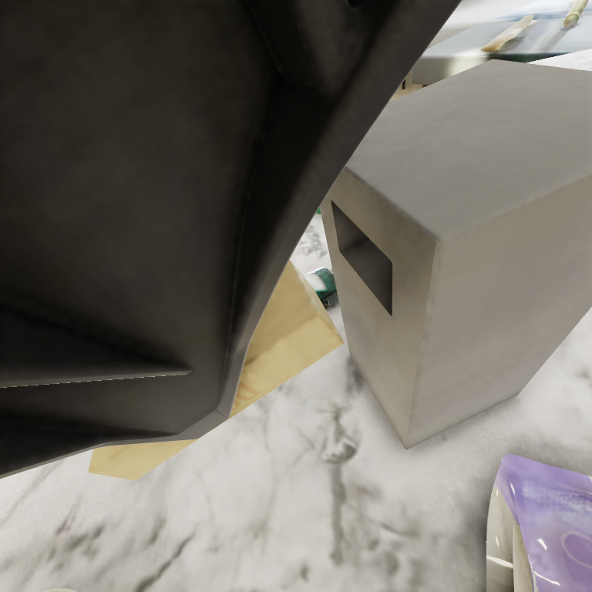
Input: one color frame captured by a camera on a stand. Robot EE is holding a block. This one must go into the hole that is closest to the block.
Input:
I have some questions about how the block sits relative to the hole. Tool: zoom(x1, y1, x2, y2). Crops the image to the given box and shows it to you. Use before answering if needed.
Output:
zoom(170, 160, 390, 380)
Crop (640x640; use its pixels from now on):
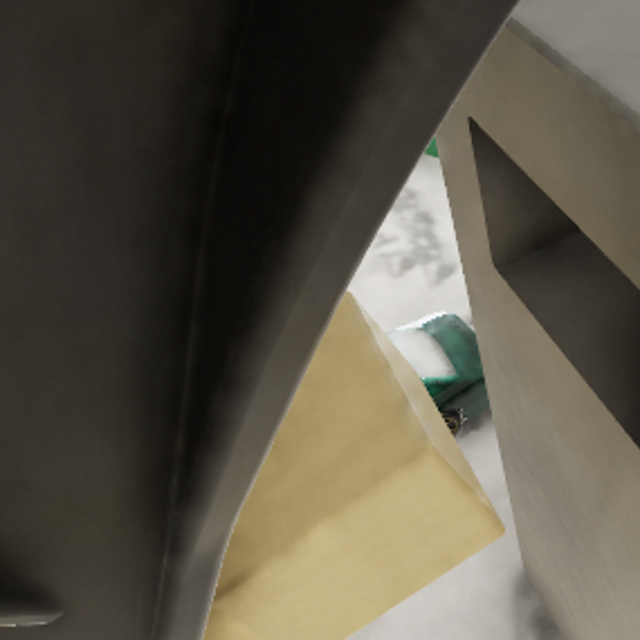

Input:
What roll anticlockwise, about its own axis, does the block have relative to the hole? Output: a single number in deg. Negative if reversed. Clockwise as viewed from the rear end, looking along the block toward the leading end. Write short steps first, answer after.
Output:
Across its leading end, its midline runs from [383, 355] to [458, 443]
Matched to the hole, that would run from [386, 361] to [455, 438]
So it's rolled about 6° anticlockwise
Answer: 6

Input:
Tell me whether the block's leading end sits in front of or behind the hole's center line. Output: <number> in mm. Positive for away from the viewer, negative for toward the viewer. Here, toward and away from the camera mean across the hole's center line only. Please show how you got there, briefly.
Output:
Leading end at [423, 402], hole at [552, 277]
Gap along the axis ≈ 13.3 mm
Pushed straight in, it lands at [551, 344]
Its miss has a component of 28.2 px away from the viewer
Scale that way ≈ 3.35 px/mm
Offset = 28.2 / 3.35 = 8.4 mm
Answer: 8.4

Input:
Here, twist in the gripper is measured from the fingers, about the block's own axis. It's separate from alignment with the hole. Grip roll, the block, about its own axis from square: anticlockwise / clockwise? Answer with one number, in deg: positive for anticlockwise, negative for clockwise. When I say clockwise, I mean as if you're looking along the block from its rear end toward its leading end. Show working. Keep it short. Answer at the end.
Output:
Across its leading end, its midline runs from [383, 355] to [458, 443]
Square in the fingers, that would run from [387, 362] to [454, 436]
So it's rolled about 8° anticlockwise
Answer: 8

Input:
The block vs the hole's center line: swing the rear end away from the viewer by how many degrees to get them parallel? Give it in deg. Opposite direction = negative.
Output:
-12

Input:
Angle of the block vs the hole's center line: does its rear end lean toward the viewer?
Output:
no

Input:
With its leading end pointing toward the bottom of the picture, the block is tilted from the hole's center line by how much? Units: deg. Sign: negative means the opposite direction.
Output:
-11

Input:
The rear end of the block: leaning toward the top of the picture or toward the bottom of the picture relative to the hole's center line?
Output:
down
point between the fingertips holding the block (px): [103, 634]
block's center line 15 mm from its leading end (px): [295, 491]
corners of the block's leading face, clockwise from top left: [346, 284], [416, 371], [510, 534], [432, 446]
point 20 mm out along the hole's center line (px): [336, 373]
